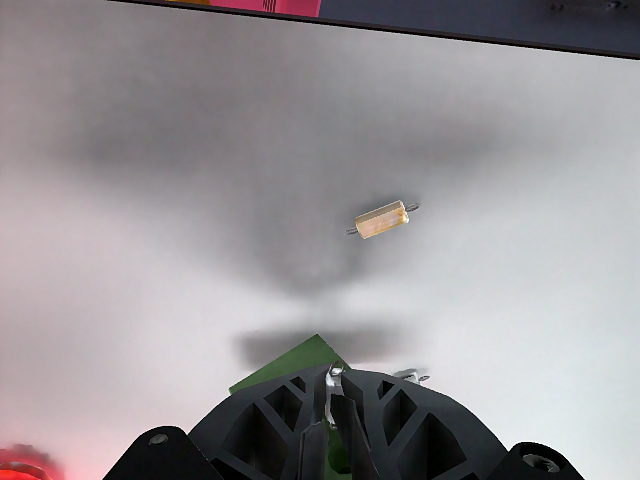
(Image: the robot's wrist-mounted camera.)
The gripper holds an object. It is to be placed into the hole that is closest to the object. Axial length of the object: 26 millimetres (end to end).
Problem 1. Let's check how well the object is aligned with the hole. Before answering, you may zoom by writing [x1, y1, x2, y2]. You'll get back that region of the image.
[270, 320, 430, 480]
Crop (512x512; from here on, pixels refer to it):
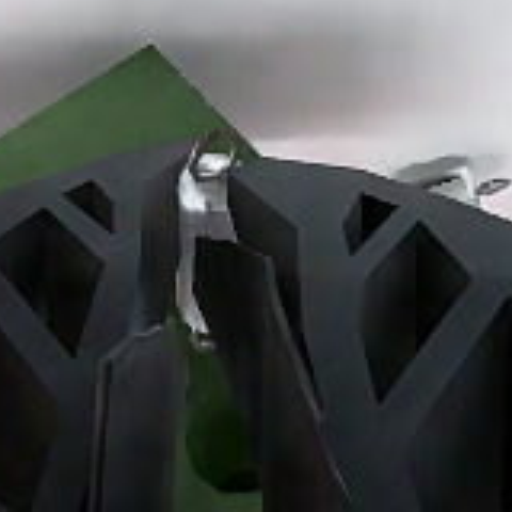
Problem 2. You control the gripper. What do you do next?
Tilt the object's rear end 8 degrees to the left and 11 degrees toward the viewer, pivoting on its leading end. Shift the object 7.7 mm toward the viewer. Then guide it straight in.
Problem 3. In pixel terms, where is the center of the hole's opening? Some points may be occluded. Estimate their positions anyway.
(235, 439)
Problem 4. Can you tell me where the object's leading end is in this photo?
(215, 349)
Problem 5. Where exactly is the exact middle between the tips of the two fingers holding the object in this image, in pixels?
(215, 233)
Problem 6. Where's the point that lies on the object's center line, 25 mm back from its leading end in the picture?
(215, 142)
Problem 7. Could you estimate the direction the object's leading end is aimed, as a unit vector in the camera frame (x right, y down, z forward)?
[0.02, 0.93, 0.36]
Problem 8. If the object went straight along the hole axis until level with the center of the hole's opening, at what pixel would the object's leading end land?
(218, 361)
